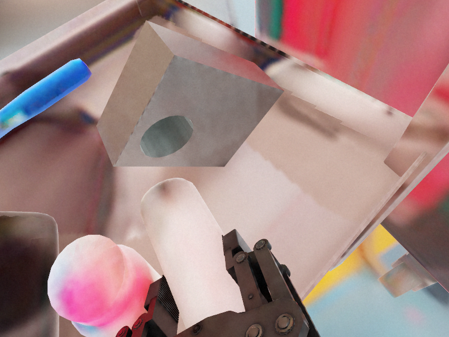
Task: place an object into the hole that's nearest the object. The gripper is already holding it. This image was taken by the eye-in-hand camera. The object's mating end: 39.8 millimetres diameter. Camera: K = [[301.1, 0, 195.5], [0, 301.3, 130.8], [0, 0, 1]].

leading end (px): (166, 197)
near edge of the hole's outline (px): (159, 120)
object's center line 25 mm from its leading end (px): (182, 227)
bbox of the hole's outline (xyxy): [140, 115, 193, 157]
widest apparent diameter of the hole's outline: 58 px
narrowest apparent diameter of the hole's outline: 35 px
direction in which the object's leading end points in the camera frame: [-0.44, -0.60, 0.67]
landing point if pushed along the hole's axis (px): (147, 160)
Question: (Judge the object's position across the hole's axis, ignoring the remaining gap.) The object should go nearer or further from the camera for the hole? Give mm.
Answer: Nearer, 12 mm.
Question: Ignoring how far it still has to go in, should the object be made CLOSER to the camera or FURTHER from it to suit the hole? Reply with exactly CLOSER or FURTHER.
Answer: CLOSER
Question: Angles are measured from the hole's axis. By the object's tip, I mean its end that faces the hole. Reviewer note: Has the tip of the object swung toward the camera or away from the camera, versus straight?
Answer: The tip has swung 7° away from the camera.
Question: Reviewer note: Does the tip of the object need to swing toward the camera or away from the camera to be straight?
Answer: The tip needs to swing 7° toward the camera.
